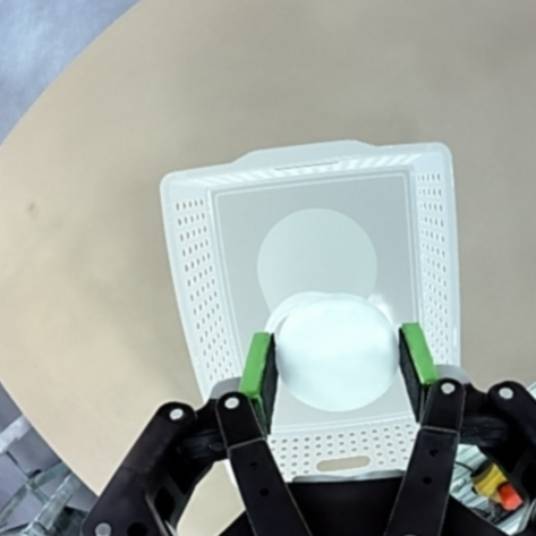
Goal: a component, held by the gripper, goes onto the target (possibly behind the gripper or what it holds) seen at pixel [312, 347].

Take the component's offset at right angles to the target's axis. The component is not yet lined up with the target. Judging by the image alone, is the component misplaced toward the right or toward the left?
Toward the right
